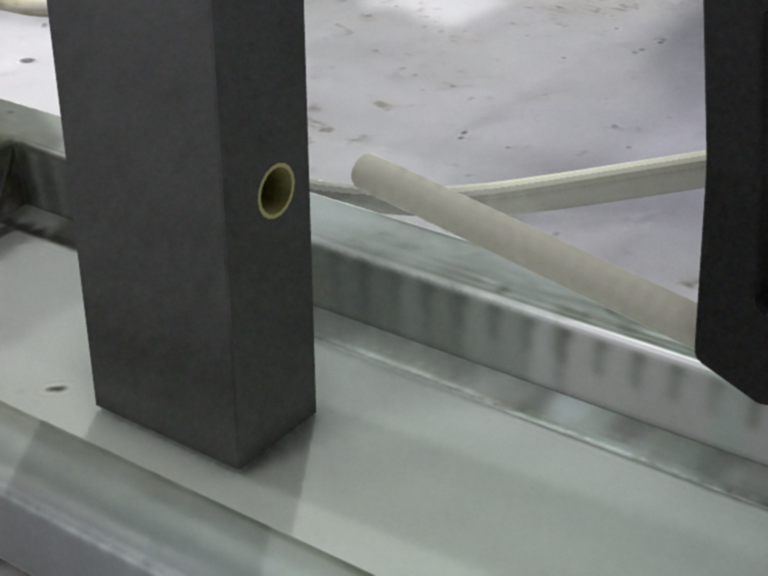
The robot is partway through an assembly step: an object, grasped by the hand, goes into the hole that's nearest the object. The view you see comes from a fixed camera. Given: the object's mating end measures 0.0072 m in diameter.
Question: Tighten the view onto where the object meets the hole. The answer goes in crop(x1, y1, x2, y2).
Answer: crop(210, 0, 540, 330)
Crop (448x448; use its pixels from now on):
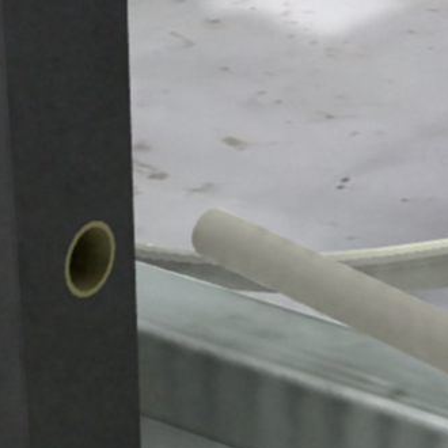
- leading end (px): (206, 229)
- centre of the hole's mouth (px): (90, 259)
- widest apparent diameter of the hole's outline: 67 px
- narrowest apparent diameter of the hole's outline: 39 px
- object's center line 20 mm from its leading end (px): (319, 283)
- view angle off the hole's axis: 54°
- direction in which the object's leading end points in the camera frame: [-0.77, -0.40, 0.49]
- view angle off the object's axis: 57°
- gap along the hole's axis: 17.6 mm
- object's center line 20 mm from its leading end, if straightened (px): (326, 264)
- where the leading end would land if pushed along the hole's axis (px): (107, 200)
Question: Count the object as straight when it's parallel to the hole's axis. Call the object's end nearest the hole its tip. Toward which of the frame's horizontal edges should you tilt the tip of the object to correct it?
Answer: Toward the bottom edge
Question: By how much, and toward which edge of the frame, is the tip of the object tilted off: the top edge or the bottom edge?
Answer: 8° toward the top edge
